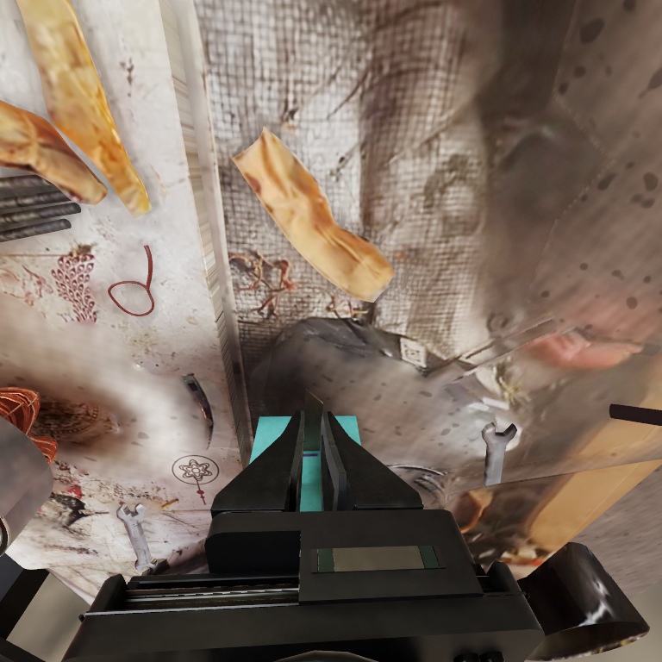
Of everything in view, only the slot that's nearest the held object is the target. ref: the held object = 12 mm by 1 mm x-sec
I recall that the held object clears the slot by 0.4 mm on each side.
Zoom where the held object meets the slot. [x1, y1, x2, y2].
[260, 370, 360, 470]
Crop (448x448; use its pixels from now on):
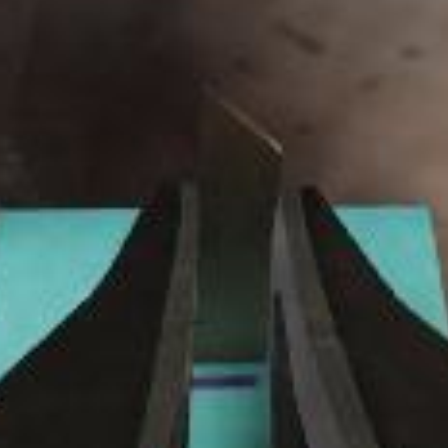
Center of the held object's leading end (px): (223, 361)
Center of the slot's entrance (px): (211, 382)
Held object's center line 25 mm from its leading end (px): (228, 272)
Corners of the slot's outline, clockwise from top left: (166, 377), (255, 376), (255, 387), (165, 389)
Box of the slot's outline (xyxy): [165, 376, 255, 389]
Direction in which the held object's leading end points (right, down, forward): [-0.07, 0.75, 0.66]
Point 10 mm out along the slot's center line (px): (211, 336)
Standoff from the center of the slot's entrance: 1.2 mm
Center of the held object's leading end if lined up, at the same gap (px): (211, 377)
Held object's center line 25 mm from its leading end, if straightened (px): (224, 241)
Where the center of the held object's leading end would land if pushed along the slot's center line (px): (223, 366)
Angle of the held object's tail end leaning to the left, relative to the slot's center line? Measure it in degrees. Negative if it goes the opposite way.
-1
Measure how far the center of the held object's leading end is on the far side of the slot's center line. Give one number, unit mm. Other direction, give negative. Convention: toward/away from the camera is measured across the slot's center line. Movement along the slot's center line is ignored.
+2.5
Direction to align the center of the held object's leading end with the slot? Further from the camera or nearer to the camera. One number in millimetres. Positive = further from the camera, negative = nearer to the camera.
-2.5
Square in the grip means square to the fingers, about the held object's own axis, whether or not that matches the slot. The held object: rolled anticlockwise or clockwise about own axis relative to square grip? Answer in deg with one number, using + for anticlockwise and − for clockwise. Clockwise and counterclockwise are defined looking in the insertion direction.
0
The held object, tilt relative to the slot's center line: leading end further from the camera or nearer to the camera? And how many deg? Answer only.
11° further
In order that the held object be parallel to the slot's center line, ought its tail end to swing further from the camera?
Yes
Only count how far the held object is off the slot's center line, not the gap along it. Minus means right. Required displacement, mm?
1.8 mm
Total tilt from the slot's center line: 11°
